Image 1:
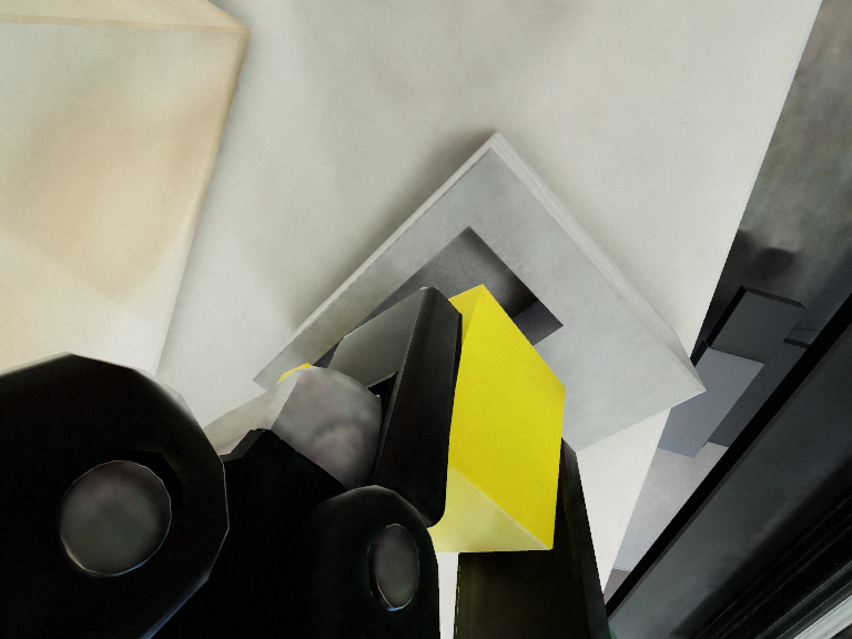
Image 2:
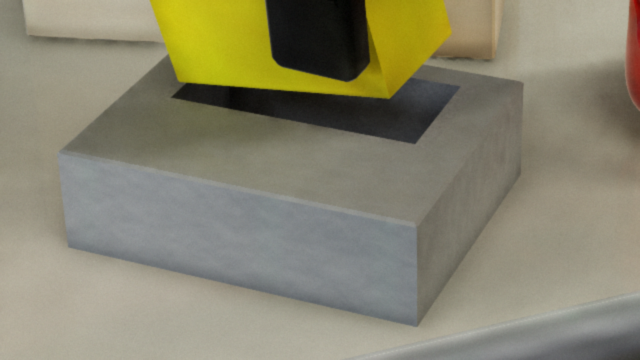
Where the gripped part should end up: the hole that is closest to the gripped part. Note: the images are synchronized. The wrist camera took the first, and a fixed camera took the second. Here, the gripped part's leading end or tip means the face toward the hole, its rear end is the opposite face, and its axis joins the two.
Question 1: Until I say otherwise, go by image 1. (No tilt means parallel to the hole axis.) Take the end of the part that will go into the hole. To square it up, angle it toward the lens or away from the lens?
Away from the lens
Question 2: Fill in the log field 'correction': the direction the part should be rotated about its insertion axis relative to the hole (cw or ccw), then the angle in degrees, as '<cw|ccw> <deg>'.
ccw 9
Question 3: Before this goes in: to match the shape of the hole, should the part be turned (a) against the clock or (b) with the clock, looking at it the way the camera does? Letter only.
a
